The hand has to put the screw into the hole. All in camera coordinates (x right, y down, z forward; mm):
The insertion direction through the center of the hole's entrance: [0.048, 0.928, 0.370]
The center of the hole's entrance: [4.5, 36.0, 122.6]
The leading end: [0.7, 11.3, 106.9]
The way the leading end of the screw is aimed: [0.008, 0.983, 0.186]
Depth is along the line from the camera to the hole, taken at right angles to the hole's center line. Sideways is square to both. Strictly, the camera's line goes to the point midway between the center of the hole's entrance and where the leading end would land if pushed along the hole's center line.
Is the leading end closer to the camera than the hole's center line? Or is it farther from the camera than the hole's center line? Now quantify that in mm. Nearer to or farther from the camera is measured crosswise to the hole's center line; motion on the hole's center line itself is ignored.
Closer, 5 mm
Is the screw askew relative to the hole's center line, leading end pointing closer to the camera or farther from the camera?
Closer
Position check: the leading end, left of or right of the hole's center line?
Left
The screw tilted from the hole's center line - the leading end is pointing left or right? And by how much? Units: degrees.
Left, 2.3°
